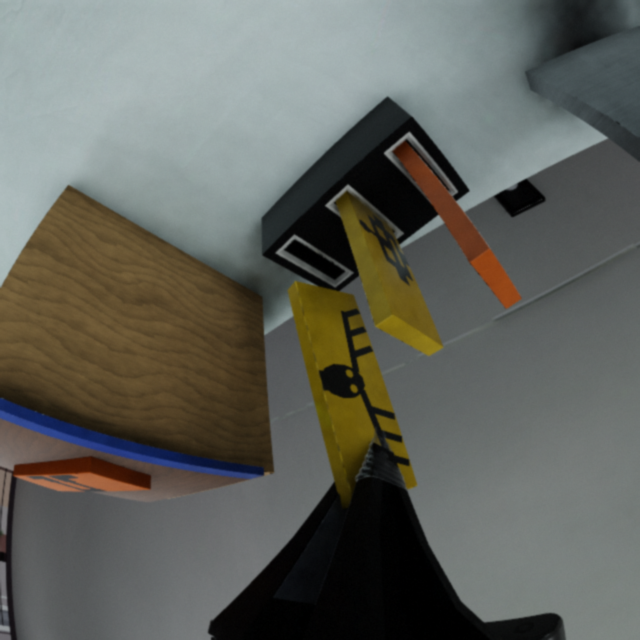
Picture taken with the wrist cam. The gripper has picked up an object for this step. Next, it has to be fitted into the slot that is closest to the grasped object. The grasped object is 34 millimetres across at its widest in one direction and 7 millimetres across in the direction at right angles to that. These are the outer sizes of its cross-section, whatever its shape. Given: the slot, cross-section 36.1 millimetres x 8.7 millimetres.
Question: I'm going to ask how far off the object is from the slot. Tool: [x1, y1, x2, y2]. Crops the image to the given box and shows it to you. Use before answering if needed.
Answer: [230, 170, 580, 520]
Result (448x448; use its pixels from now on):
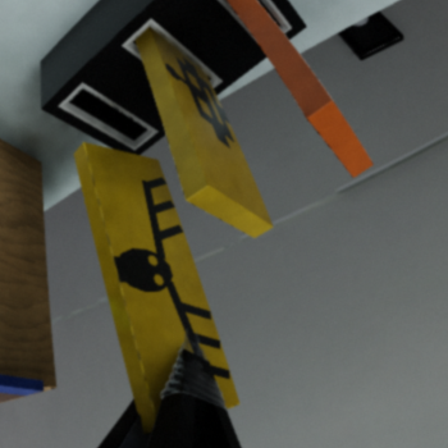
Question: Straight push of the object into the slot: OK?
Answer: Not yet. Tilt the object's back end 5° left and 7° toward the camera, pivoting on its leading end. Turn it 10° clockwise, as seen from its back end. Then push it straight in.
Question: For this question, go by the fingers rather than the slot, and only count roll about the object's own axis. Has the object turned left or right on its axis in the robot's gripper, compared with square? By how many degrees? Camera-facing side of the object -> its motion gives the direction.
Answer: left, 6°
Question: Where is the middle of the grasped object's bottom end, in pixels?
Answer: (118, 156)
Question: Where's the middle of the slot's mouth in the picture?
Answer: (110, 119)
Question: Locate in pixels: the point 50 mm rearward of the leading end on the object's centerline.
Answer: (157, 286)
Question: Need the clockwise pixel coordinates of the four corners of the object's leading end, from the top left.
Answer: (83, 141), (158, 159), (147, 169), (72, 153)
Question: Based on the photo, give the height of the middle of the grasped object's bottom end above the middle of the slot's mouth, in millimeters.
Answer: 20 mm
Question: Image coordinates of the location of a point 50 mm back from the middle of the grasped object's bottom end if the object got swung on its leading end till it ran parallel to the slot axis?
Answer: (142, 283)
